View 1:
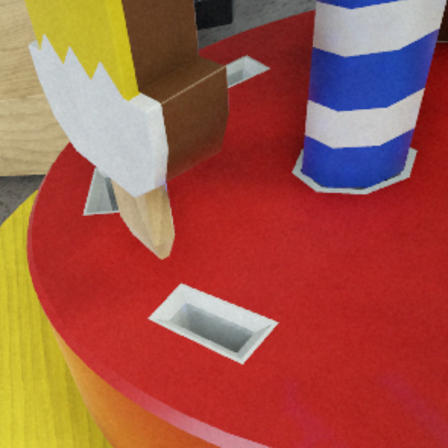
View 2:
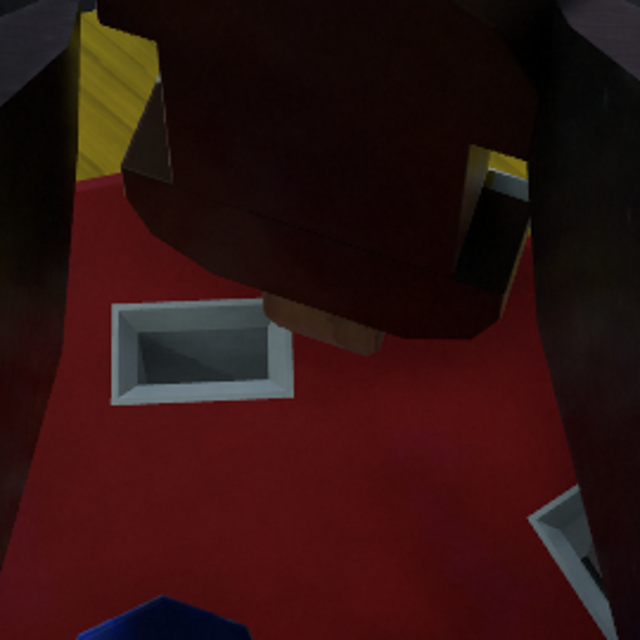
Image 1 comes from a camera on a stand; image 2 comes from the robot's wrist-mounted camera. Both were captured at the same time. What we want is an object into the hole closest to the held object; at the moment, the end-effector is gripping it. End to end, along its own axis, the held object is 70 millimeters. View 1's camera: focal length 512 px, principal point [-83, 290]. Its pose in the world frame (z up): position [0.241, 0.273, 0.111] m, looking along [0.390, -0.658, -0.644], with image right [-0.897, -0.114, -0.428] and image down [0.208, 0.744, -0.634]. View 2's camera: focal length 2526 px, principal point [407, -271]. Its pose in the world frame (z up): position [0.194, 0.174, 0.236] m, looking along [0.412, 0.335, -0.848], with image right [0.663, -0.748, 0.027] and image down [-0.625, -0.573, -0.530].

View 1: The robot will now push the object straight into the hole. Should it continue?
Not yet. Turn the object 21° counterclockwise, as seen from its upper end. Move the object 6 mm right and 8 mm toward the camera. Then push it straight in.
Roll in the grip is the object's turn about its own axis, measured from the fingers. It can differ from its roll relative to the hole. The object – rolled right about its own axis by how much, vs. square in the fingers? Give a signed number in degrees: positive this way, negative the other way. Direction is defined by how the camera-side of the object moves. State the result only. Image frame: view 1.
-19
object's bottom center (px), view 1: [150, 244]
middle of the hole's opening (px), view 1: [209, 320]
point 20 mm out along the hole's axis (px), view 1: [198, 218]
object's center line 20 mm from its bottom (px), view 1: [125, 130]
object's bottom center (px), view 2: [326, 333]
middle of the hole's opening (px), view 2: [202, 350]
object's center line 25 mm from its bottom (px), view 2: [329, 205]
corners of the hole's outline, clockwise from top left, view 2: [125, 317], [277, 310], [279, 384], [125, 391]
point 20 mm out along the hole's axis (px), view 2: [190, 259]
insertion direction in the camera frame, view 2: [-0.03, 0.53, 0.85]
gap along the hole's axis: 9 mm
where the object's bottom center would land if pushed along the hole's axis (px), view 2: [326, 372]
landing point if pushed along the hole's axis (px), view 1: [158, 285]
